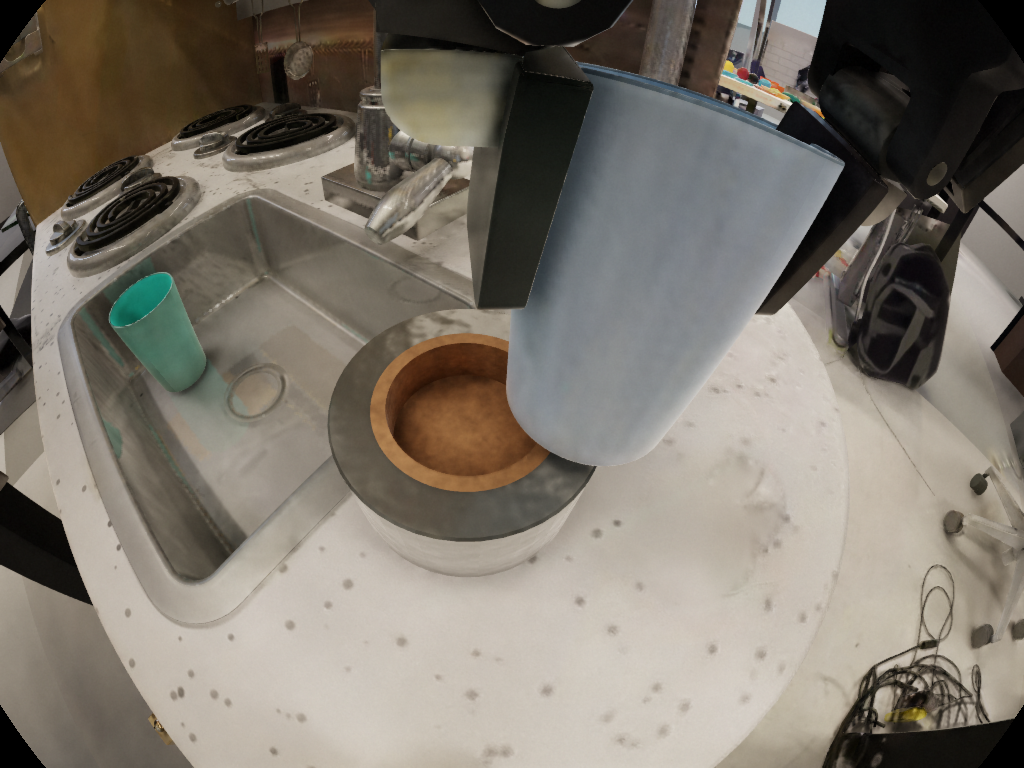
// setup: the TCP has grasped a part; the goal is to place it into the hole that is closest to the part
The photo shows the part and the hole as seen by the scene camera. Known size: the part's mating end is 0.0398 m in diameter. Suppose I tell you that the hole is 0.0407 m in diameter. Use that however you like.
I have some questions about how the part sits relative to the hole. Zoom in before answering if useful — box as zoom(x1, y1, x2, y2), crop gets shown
zoom(240, 0, 850, 610)
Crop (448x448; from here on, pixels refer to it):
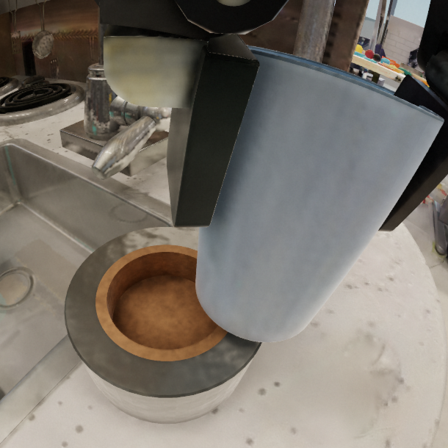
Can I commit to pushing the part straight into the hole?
No. Swing the part's top 5 degrees toward the camera, pivoting on its bottom. Shift the part 28.2 mm left. Then guide it straight in.
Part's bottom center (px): [255, 292]
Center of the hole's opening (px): [166, 295]
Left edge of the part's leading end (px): [195, 279]
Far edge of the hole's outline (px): [179, 252]
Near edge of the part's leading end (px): [252, 343]
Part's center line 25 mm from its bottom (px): [279, 228]
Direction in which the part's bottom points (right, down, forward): [-0.13, 0.68, 0.72]
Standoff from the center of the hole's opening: 10.4 mm
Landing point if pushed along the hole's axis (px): [248, 310]
